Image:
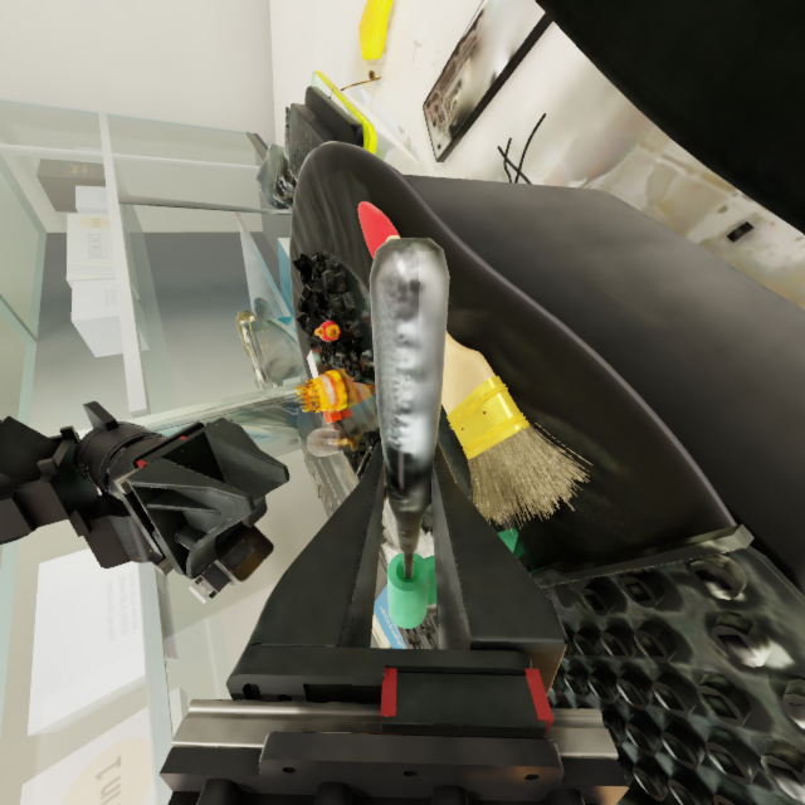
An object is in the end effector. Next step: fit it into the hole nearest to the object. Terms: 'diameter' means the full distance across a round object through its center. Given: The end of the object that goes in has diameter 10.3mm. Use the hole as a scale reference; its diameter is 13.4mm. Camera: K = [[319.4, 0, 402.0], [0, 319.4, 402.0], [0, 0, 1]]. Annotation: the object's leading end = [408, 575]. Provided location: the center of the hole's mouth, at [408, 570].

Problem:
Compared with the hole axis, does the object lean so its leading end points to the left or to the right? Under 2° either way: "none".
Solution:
none
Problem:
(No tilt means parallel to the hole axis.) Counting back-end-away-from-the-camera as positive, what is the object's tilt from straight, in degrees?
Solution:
3 degrees
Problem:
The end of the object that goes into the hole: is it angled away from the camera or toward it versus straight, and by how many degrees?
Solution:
Toward the camera, 3°
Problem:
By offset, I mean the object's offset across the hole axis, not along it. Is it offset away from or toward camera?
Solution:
Toward
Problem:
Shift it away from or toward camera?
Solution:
Away
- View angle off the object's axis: 34°
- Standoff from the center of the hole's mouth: 2.9 mm
